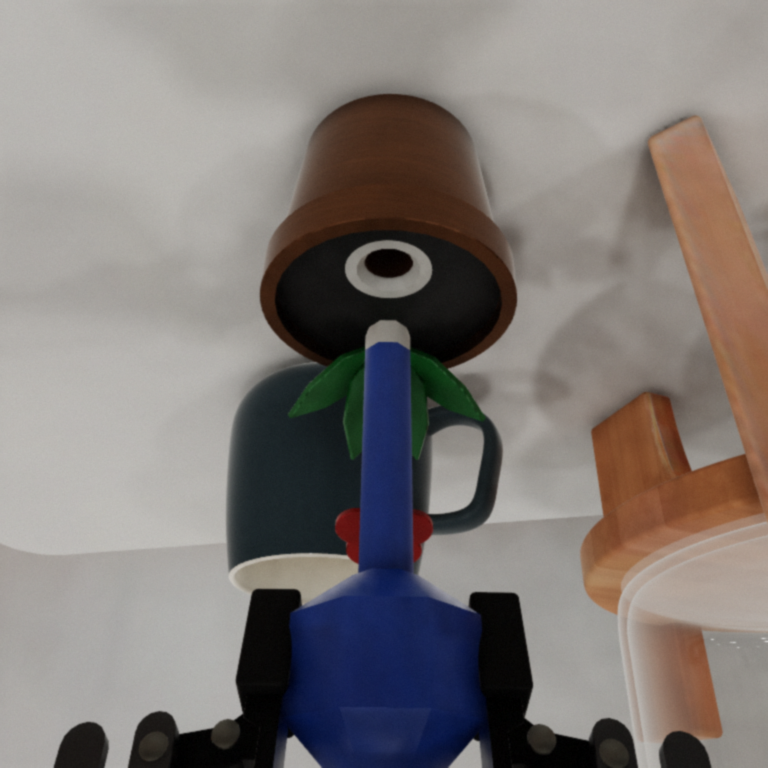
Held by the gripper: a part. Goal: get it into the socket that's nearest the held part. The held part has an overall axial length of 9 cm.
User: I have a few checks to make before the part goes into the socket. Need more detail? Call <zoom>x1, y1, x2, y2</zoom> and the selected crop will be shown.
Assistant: <zoom>200, 140, 580, 520</zoom>
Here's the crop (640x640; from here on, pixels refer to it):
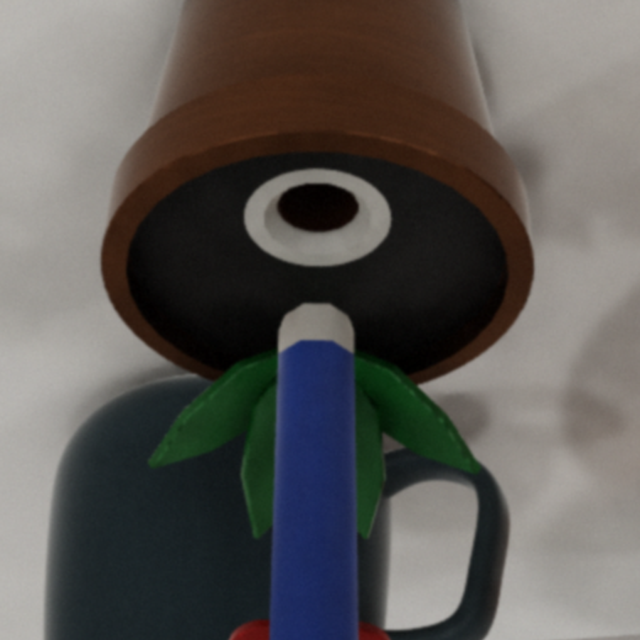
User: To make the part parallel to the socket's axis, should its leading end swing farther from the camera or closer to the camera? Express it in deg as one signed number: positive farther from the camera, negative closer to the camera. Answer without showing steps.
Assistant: -3
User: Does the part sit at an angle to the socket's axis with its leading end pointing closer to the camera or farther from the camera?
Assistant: Farther
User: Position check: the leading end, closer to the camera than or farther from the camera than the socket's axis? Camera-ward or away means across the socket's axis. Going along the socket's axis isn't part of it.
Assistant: Closer
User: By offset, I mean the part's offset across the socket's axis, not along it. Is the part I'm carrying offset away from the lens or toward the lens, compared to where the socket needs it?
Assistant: It's offset toward the lens.
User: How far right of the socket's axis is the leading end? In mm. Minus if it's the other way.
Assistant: 0
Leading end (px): [316, 322]
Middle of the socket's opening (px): [317, 220]
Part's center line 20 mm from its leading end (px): [315, 445]
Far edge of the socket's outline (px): [316, 252]
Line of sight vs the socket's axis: 49°
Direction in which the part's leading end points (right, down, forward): [0.01, -0.82, 0.57]
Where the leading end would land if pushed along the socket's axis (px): [318, 197]
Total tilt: 3°
